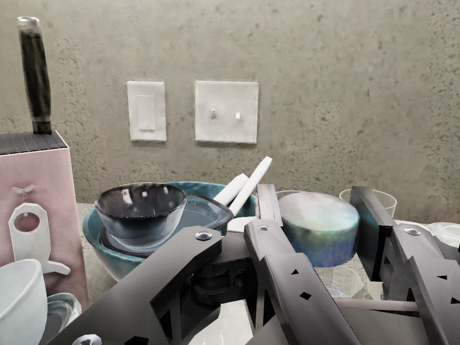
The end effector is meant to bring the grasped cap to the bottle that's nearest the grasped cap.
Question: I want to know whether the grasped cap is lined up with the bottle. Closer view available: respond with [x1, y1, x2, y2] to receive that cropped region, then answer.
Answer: [210, 155, 400, 345]
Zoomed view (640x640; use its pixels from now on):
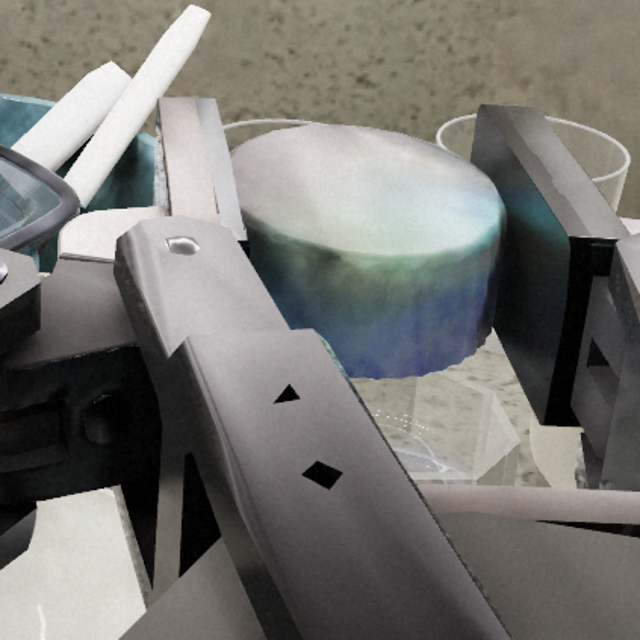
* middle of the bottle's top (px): [403, 414]
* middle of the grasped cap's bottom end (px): [347, 295]
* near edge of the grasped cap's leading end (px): [334, 378]
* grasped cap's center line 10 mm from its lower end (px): [356, 223]
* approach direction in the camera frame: [-0.02, 0.94, 0.33]
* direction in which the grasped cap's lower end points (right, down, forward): [-0.03, 0.92, 0.40]
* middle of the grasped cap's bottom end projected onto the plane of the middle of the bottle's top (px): [334, 427]
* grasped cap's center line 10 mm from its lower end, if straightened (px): [354, 220]

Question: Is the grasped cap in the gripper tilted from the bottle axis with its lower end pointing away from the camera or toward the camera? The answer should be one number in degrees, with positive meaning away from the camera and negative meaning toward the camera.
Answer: 4

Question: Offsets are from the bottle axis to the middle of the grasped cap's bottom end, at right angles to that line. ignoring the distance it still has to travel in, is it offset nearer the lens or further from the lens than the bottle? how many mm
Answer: nearer the lens, 5.5 mm

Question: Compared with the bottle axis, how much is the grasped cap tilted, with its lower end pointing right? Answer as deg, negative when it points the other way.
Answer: -1
